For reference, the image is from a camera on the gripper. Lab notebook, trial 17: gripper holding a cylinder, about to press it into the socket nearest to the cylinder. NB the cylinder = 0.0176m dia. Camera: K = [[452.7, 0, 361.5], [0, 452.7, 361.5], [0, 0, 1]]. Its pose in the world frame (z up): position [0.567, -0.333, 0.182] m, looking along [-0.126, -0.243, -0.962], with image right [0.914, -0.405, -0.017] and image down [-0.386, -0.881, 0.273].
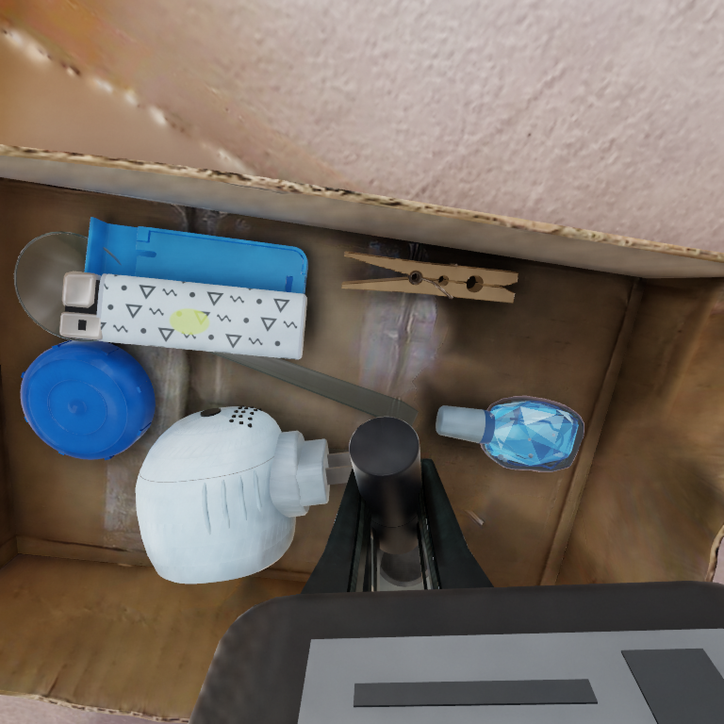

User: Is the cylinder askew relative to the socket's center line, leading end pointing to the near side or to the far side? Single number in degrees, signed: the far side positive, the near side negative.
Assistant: 1

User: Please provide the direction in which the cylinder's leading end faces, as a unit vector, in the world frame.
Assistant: [-0.24, -0.82, -0.52]

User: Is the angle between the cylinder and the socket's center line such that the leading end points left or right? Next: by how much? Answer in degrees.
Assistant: 0°

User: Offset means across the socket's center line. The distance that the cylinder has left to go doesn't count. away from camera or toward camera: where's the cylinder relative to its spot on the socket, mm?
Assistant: away from camera, 2 mm

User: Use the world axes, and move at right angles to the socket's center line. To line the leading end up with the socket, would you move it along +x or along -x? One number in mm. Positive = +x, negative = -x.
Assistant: 1

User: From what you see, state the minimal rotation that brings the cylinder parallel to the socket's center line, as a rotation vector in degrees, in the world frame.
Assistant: [-1, 0, 0]

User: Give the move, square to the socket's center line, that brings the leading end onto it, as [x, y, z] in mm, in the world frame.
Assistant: [1.0, -1.3, 1.6]
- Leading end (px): x=396, y=528
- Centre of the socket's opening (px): x=404, y=554
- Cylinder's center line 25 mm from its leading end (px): x=391, y=492
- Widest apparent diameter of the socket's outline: 54 px
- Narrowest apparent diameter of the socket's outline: 52 px
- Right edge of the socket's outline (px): x=430, y=550
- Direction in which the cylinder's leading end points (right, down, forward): [0.12, 0.68, 0.73]
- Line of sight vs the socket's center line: 20°

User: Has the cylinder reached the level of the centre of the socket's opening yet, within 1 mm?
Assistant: No
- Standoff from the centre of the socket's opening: 18 mm
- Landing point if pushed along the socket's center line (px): x=399, y=549
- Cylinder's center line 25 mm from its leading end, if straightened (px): x=391, y=491
